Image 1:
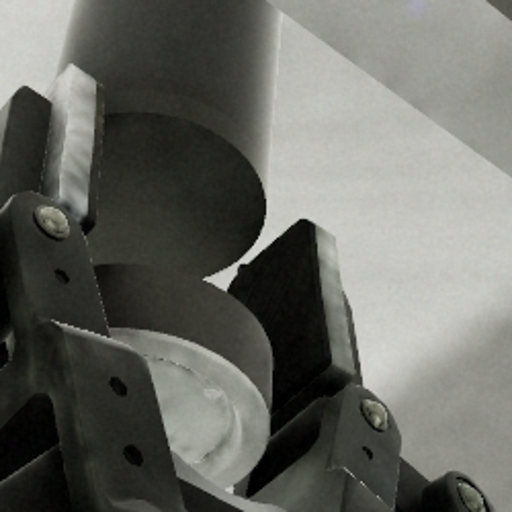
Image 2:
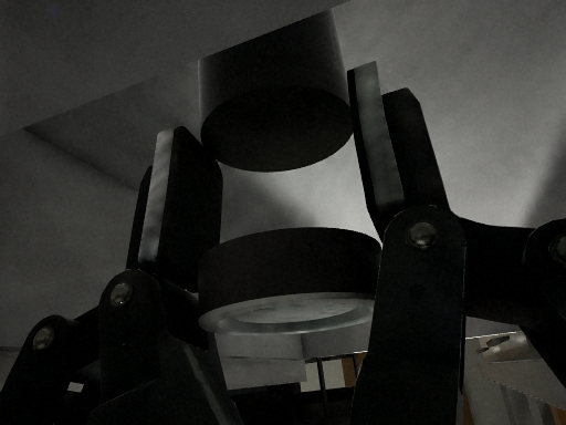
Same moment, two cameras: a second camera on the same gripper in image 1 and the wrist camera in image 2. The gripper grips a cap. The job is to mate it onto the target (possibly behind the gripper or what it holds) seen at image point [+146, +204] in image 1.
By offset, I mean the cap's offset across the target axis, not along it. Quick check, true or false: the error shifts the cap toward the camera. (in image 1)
True
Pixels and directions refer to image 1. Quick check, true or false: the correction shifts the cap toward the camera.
False
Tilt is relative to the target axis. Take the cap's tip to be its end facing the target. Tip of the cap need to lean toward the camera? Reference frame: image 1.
Yes
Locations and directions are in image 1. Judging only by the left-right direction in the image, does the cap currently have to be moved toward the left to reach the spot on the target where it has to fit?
Yes
